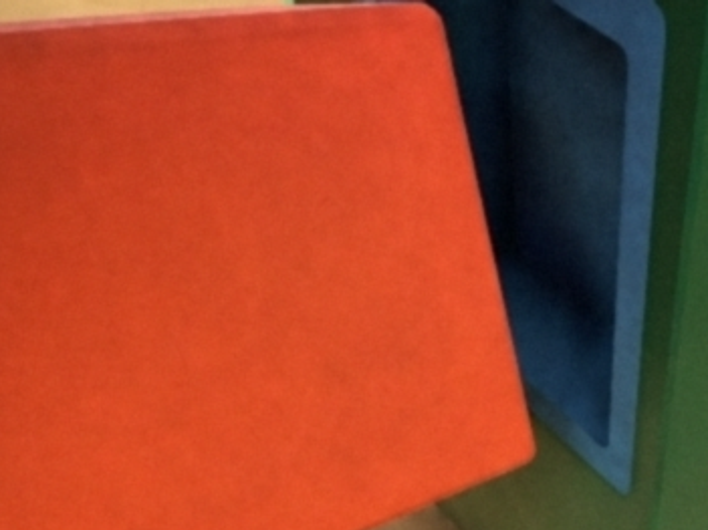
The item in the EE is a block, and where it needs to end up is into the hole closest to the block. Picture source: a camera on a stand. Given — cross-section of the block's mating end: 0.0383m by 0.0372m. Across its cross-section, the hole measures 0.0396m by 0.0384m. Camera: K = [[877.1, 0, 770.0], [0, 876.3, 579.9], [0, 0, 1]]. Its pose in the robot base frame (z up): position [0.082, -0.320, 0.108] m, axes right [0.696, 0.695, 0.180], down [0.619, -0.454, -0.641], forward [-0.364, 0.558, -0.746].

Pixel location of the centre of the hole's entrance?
(493, 191)
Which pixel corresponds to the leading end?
(402, 232)
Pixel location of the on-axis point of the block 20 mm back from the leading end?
(186, 281)
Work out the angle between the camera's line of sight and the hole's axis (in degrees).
62
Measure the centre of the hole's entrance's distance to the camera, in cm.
9.8 cm
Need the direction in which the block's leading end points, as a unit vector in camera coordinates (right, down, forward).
[0.69, -0.44, 0.57]
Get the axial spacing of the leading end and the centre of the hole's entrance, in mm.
7.7
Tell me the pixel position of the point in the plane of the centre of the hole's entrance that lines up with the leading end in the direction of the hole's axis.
(470, 215)
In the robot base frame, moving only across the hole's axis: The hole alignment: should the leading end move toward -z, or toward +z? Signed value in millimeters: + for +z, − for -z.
+4.7
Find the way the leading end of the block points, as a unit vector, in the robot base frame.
[0.00, 1.00, -0.02]
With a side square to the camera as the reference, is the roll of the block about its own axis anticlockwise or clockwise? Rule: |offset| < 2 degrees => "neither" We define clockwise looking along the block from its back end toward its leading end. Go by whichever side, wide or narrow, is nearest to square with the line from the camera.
Clockwise
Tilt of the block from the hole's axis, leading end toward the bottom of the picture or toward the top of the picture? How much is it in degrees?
1 degree down
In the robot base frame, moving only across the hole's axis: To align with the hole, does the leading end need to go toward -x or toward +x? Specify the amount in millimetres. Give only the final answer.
4.6 mm +x
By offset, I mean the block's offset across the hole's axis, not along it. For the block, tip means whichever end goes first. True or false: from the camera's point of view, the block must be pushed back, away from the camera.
False
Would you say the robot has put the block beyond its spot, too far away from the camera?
Yes
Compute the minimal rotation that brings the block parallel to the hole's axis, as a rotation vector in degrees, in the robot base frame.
[1, 0, 0]
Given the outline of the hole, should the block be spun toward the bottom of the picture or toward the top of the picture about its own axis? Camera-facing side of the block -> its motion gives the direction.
Down
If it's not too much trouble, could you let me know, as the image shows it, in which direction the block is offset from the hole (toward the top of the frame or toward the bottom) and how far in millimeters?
Toward the bottom of the frame, 1.6 mm
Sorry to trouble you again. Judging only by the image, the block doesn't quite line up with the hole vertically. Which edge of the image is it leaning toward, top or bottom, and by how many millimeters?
Bottom, 1.6 mm
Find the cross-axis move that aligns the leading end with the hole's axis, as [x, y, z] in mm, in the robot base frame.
[4.6, 0.0, 4.7]
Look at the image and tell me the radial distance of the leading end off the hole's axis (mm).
6.6
